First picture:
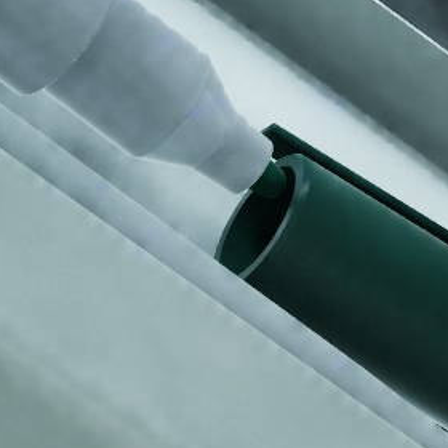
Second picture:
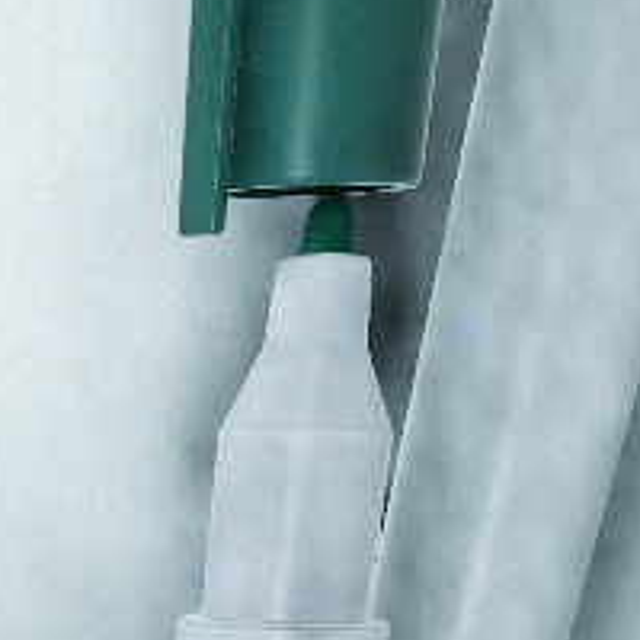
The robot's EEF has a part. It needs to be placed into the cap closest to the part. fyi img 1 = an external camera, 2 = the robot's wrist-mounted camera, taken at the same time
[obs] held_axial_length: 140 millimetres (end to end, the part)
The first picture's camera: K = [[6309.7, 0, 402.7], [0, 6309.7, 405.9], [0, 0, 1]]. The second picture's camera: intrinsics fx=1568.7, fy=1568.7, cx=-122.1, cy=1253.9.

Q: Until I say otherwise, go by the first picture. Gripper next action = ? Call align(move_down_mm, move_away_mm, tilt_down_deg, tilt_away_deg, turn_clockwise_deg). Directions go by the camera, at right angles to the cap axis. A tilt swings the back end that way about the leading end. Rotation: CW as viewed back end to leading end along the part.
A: align(4.2, 3.2, 5, 0, 0)
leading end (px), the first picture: (280, 190)
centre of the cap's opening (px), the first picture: (257, 221)
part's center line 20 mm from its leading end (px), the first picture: (140, 83)
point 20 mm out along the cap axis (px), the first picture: (107, 130)
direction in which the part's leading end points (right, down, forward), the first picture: [0.74, 0.55, 0.38]
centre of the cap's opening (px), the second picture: (305, 191)
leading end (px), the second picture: (332, 197)
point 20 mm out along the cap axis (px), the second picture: (278, 471)
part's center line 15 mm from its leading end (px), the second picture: (306, 419)
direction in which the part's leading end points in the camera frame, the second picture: [0.01, -0.90, -0.44]
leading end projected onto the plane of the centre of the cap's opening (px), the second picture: (333, 186)
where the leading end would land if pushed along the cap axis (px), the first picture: (286, 193)
